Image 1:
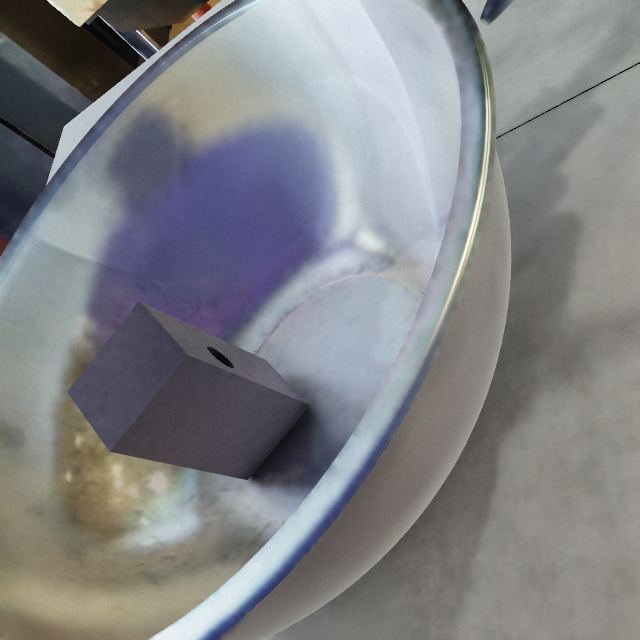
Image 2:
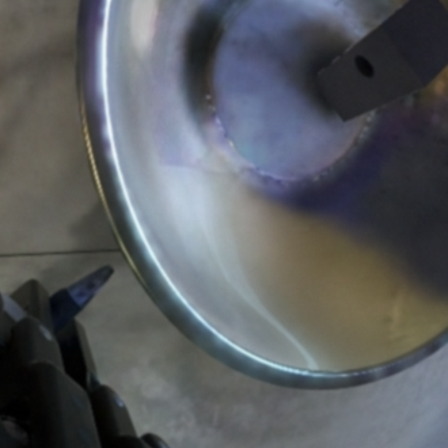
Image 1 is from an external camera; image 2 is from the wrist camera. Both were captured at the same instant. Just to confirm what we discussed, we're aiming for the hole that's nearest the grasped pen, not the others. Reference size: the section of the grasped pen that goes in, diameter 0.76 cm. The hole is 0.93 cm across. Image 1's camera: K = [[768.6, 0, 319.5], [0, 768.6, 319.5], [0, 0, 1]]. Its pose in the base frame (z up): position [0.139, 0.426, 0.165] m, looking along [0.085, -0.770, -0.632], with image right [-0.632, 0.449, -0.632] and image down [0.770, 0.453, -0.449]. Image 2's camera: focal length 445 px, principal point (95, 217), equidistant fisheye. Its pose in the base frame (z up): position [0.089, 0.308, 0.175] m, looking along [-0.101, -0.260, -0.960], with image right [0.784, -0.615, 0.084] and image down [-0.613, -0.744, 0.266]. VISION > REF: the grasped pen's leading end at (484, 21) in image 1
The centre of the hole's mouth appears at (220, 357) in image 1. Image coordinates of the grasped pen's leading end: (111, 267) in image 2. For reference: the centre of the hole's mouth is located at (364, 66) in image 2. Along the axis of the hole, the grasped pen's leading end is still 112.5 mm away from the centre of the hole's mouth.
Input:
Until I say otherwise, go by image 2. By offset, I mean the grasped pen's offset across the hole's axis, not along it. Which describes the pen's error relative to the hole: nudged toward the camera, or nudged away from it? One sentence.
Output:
It's nudged toward the camera.
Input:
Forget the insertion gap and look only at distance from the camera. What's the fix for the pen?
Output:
Move it away from the camera.
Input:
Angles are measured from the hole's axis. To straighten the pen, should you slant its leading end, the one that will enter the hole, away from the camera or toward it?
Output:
toward
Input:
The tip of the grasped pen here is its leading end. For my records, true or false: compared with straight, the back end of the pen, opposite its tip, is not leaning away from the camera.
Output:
True
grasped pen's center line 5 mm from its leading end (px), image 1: (495, 5)
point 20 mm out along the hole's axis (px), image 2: (328, 97)
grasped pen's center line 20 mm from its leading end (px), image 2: (62, 307)
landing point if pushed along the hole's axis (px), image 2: (367, 61)
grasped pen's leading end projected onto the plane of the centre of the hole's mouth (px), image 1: (214, 355)
